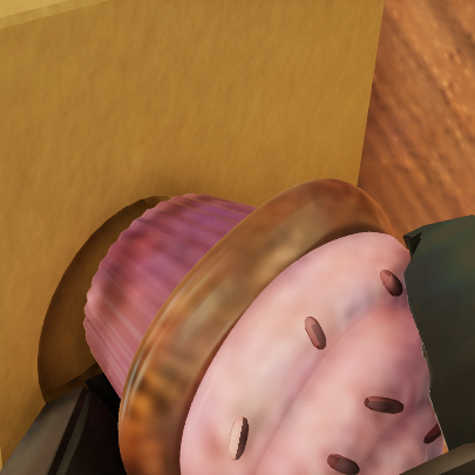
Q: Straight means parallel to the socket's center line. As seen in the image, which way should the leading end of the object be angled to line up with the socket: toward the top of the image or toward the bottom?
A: bottom
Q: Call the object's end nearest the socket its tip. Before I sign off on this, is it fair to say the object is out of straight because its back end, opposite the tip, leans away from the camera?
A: No
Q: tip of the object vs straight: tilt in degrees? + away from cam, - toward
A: +2°
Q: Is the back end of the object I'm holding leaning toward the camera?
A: Yes.
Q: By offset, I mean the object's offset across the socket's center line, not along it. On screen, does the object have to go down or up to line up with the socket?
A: Down
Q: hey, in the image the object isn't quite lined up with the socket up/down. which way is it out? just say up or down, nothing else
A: up
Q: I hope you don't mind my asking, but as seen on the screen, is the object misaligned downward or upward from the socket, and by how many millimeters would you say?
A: Upward, 7 mm
